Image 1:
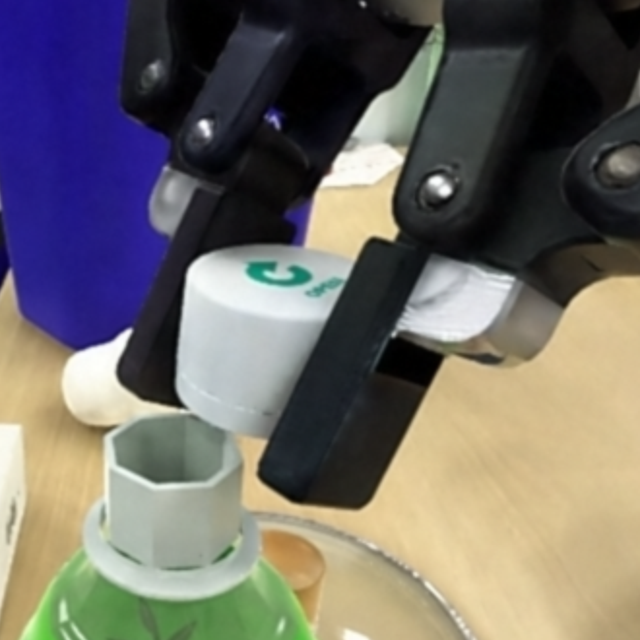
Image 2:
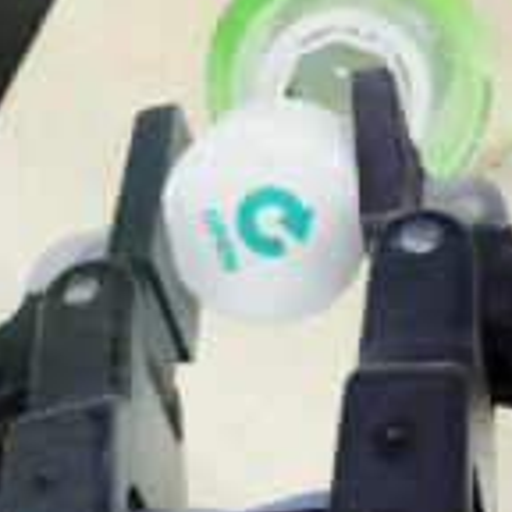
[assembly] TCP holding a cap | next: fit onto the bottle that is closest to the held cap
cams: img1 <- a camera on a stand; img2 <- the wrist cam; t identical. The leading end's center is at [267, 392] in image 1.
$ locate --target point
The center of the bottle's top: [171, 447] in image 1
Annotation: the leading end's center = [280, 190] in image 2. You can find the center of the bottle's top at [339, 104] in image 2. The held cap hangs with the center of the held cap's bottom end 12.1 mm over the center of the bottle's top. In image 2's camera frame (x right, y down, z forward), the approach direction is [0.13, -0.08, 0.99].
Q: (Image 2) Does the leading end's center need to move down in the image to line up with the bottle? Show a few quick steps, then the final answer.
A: Leading end at [280, 190], bottle at [339, 104]
Gap along the axis ≈ 12.1 mm
Pushed straight on, it lands at [287, 179]
Its miss has a component of 75.1 px down in the image
Scale that way ≈ 5.9 px/mm
Offset = 75.1 / 5.9 = 12.7 mm
=> no

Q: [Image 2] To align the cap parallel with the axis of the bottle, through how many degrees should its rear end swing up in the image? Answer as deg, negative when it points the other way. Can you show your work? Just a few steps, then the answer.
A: Leading end at [280, 190]
20 mm back along its center line: [264, 222]
If it were straight, that would be at [266, 214]
The difference has a component of 7.6 px down in the image
At about 7.18 px/mm, that's 7.6 / 7.18 = 1.1 mm
Its rear end leans asin(1.1 / 20) = 3° that way, so its leading end points up in the image
=> 3
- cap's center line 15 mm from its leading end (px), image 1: [279, 308]
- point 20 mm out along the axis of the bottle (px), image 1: [173, 345]
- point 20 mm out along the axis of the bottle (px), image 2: [334, 115]
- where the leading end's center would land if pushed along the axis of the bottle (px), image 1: [263, 454]

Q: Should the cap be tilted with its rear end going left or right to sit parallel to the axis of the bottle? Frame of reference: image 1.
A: left

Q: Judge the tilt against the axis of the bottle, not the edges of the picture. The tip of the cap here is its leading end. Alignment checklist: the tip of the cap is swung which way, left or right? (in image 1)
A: left

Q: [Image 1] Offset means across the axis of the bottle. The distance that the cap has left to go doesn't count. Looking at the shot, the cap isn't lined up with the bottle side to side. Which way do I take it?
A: Left

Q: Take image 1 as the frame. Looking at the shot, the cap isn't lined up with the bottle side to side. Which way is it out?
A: Right
